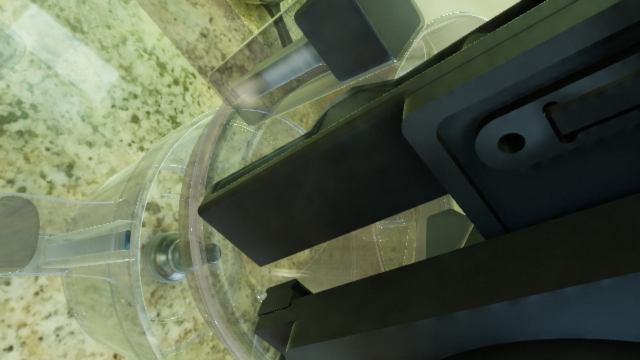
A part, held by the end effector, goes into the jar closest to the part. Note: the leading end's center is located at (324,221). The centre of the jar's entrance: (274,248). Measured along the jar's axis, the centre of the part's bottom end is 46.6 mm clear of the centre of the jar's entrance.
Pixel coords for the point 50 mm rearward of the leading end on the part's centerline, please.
(383,215)
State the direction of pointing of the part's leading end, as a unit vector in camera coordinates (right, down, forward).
[-0.64, 0.13, 0.76]
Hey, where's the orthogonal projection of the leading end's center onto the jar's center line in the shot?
(327,244)
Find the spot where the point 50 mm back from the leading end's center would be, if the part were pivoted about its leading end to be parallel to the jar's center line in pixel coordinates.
(394,212)
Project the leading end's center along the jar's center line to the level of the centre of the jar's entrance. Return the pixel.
(271,227)
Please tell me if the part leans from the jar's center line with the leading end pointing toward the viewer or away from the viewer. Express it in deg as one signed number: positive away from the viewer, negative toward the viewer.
+12
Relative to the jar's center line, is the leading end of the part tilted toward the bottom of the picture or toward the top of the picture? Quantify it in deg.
up, 1 deg
